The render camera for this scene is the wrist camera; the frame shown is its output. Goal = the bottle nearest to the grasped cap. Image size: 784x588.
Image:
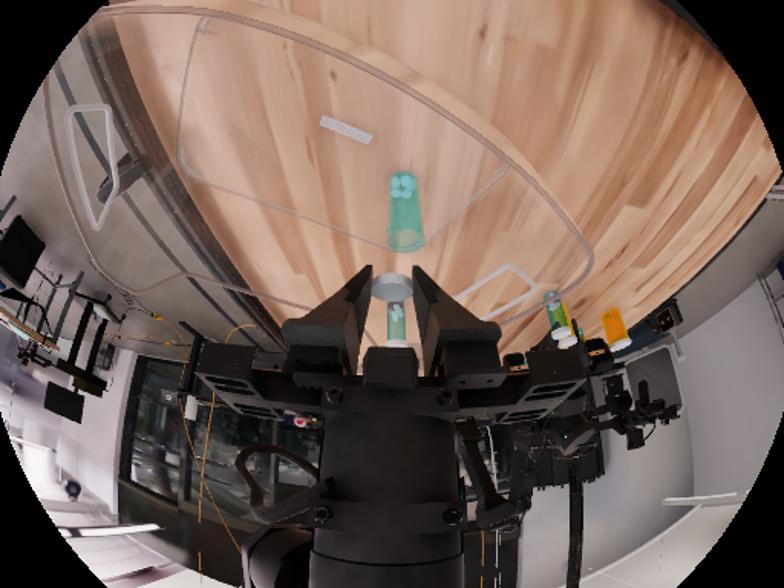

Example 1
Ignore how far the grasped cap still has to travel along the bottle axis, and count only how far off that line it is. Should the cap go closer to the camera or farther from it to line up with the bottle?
Closer
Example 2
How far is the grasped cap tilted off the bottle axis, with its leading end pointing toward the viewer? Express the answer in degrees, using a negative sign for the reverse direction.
+4.0
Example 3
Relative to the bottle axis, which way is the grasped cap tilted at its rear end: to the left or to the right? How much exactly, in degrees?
Left, 1.3 deg
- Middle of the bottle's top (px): (406, 242)
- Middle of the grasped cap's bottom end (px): (392, 283)
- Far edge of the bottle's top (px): (406, 254)
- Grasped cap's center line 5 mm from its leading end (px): (392, 290)
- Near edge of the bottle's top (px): (406, 228)
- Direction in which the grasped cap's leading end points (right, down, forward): [0.01, -0.89, 0.46]
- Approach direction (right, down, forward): [-0.01, -0.86, 0.52]
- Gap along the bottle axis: 16.4 mm
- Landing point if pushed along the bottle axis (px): (392, 262)
